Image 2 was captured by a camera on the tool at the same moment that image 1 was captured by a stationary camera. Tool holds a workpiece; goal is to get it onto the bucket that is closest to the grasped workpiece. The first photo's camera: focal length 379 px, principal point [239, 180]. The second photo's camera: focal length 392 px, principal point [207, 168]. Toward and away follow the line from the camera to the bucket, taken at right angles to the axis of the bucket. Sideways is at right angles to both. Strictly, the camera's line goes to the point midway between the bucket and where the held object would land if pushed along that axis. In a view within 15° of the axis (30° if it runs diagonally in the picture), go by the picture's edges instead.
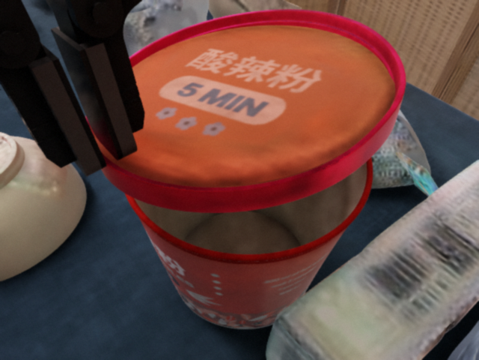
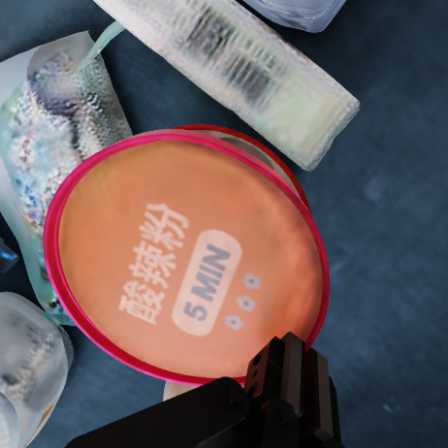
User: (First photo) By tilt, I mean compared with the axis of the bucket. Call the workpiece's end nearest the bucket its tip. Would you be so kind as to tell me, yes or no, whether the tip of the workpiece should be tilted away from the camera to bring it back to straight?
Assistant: Yes
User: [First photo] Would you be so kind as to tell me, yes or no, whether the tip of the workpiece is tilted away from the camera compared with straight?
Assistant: No
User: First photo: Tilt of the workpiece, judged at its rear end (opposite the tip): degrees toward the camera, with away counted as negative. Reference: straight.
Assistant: -6°
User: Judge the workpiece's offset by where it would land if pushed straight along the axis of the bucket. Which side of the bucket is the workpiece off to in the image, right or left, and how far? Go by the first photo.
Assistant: Left, 3 mm
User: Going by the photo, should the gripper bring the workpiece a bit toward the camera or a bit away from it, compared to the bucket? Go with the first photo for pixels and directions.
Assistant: A bit toward the camera, 4 mm.
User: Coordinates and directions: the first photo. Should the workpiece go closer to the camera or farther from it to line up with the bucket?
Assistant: Closer
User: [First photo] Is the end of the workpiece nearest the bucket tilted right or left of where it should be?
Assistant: right
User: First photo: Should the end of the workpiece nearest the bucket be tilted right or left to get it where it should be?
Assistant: left
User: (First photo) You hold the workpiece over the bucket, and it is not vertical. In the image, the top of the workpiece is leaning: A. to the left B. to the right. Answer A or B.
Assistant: A
